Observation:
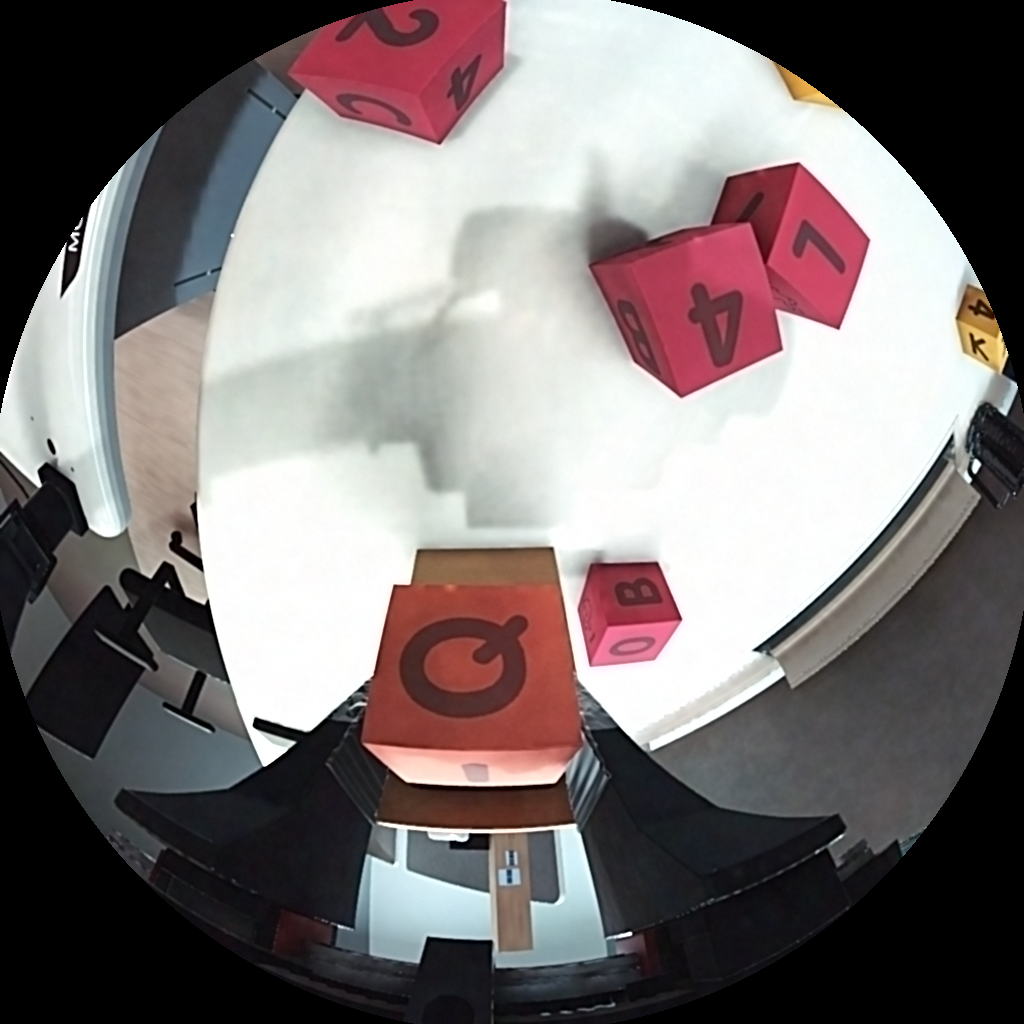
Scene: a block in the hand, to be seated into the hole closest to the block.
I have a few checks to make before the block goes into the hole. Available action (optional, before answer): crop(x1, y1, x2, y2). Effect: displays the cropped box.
crop(340, 580, 650, 890)
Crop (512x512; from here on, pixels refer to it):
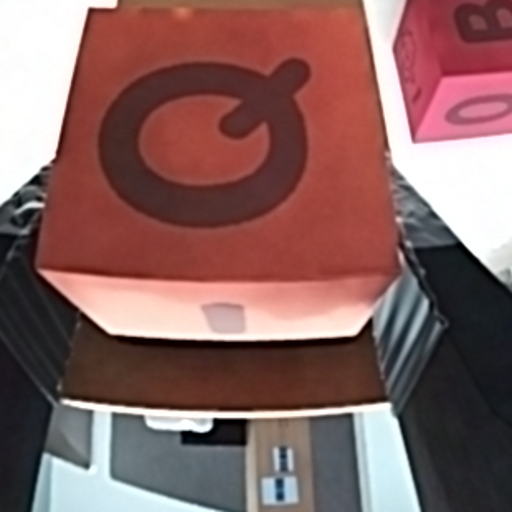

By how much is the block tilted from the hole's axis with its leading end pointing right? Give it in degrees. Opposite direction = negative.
-1

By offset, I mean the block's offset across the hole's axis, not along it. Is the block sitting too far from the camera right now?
No

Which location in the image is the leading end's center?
[230, 233]

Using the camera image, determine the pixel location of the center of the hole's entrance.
[234, 245]

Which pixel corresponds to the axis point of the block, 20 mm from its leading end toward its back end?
[226, 200]

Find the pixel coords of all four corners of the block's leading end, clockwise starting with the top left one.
[128, 137], [334, 137], [355, 334], [109, 333]

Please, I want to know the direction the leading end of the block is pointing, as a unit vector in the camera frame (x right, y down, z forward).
[-0.03, 0.80, 0.60]

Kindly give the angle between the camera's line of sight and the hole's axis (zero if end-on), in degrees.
18°

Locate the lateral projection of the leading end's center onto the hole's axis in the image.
[230, 223]

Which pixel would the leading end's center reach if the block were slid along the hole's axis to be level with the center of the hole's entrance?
[235, 255]
